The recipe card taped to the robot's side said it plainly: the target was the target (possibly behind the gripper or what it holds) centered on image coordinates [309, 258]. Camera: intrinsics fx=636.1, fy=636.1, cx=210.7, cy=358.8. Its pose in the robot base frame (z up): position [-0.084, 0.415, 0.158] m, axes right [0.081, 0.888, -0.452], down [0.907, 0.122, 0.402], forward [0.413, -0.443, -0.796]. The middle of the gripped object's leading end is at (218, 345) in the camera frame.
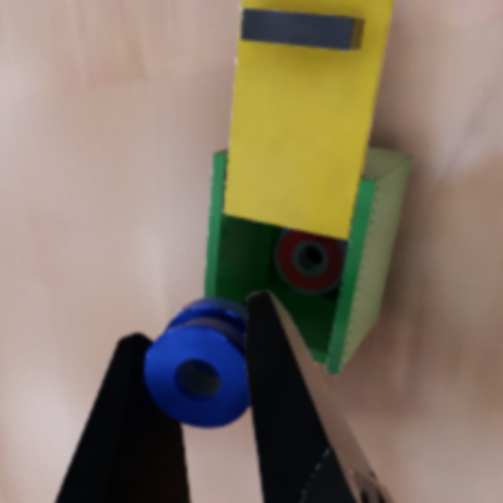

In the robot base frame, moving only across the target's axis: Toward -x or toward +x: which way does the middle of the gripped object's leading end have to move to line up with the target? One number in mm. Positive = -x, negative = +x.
5.1
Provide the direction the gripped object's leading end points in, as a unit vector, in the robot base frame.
[-0.04, -0.19, -0.98]
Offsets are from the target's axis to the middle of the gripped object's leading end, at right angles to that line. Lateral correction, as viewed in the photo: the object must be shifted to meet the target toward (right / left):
Right
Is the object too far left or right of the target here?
left
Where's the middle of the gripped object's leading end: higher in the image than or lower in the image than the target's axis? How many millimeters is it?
lower, 5.4 mm
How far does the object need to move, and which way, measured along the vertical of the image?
5.4 mm toward the top
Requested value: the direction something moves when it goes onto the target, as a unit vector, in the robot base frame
[0.00, 0.00, -1.00]
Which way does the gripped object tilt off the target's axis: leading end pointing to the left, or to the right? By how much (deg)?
left, 10.9°
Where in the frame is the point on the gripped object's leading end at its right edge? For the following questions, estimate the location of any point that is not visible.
(270, 351)
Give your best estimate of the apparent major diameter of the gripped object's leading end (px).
105 px
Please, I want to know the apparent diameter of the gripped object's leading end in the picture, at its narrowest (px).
90 px
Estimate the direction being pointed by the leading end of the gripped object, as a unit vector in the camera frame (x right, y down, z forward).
[0.27, -0.45, 0.85]
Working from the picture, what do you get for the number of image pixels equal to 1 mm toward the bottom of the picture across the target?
4.0
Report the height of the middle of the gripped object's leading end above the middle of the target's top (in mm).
42.9 mm
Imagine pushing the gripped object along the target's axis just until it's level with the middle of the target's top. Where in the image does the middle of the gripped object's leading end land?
(296, 277)
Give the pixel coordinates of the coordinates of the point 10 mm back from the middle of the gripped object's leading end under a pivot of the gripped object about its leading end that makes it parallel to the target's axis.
(194, 366)
